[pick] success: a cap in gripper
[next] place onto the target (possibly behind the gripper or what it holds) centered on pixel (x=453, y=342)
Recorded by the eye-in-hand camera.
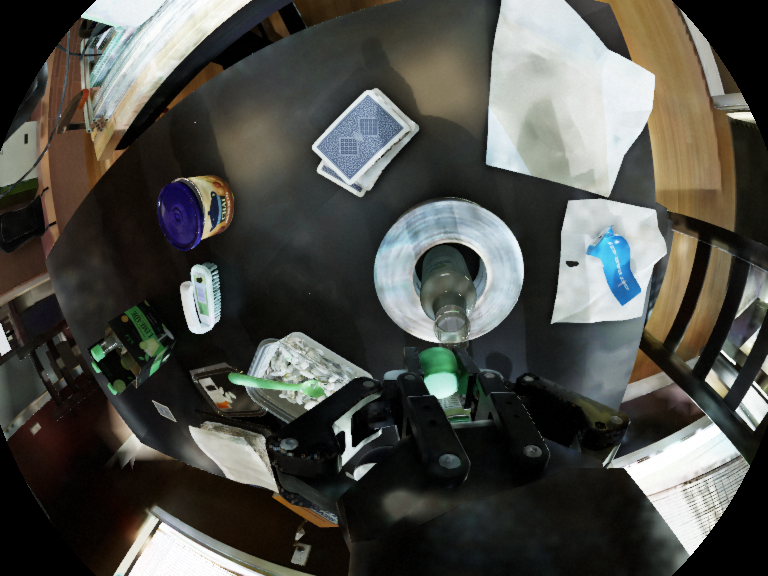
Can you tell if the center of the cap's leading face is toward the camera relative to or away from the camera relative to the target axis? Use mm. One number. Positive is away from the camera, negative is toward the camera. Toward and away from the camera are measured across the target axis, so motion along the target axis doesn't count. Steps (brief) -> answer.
Leading end at (434, 362), target at (453, 342)
Gap along the axis ≈ 14.9 mm
Pushed straight on, it lands at (434, 348)
Its miss has a component of 4.6 px away from the camera
Scale that way ≈ 1.3 px/mm
Offset = 4.6 / 1.3 = 3.5 mm
Answer: 3.5
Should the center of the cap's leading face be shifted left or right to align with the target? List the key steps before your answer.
Leading end at (434, 362), target at (453, 342)
Gap along the axis ≈ 14.9 mm
Pushed straight on, it lands at (434, 348)
Its miss has a component of 19.1 px left
Scale that way ≈ 1.58 px/mm
Offset = 19.1 / 1.58 = 12.1 mm
Answer: right
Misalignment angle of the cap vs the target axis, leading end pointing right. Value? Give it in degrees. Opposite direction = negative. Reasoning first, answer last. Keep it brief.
Leading end at (434, 362)
10 mm back along its center line: (437, 374)
If it were straight, that would be at (434, 373)
The difference has a component of 2.3 px right
At about 1.77 px/mm, that's 2.3 / 1.77 = 1.3 mm
Its rear end leans asin(1.3 / 10) = 7° that way, so its leading end points left
Answer: -7
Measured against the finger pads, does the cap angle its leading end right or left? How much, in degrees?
0 deg
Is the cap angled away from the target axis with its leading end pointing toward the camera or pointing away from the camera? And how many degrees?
toward, 8 deg
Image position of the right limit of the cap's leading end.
(455, 359)
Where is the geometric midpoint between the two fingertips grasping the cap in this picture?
(433, 362)
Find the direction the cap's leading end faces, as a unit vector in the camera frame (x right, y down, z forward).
[0.01, -0.48, 0.88]
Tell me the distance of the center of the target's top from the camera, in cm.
17.9 cm
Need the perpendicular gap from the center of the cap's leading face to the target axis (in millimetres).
12.6 mm
